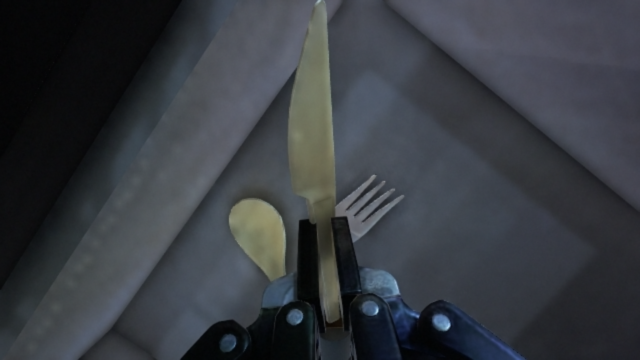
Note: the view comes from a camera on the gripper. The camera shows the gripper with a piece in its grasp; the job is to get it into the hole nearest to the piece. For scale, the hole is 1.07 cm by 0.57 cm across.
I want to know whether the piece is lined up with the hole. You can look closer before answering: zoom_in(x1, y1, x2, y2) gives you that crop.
zoom_in(300, 260, 400, 360)
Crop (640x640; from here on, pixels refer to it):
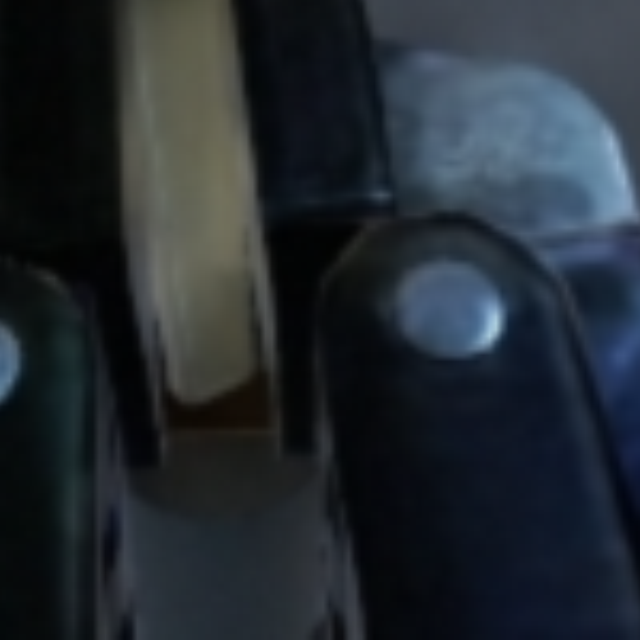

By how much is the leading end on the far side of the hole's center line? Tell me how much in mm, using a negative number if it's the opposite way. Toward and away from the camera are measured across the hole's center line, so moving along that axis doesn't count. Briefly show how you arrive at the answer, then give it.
Leading end at [212, 384], hole at [211, 398]
Gap along the axis ≈ 2.1 mm
Pushed straight in, it lands at [213, 398]
Its miss has a component of 0.6 px farther from the camera
Scale that way ≈ 11.15 px/mm
Offset = 0.6 / 11.15 = 0.1 mm
So: 0.1

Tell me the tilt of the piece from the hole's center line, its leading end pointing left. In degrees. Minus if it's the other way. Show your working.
Leading end at [212, 384]
30 mm back along its center line: [192, 168]
If it were straight, that would be at [200, 161]
The difference has a component of 8.0 px left
At about 13.24 px/mm, that's 8.0 / 13.24 = 0.6 mm
Its back end leans asin(0.6 / 30) = 1° that way, so its leading end points right
So: -1

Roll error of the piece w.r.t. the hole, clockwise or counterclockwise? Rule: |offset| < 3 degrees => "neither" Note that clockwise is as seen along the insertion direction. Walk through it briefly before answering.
Across its leading end, its midline runs from [175, 402] to [249, 366]
Matched to the hole, that would run from [171, 385] to [253, 382]
So it's rolled about 26° counterclockwise
So: Counterclockwise

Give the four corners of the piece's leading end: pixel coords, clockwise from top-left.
[169, 390], [242, 354], [256, 378], [182, 415]

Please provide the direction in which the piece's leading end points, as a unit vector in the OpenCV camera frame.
[0.07, 0.81, 0.59]

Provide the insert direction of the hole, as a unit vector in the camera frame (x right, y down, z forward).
[0.05, 0.82, 0.58]

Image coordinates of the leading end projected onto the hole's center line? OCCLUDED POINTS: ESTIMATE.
[211, 385]
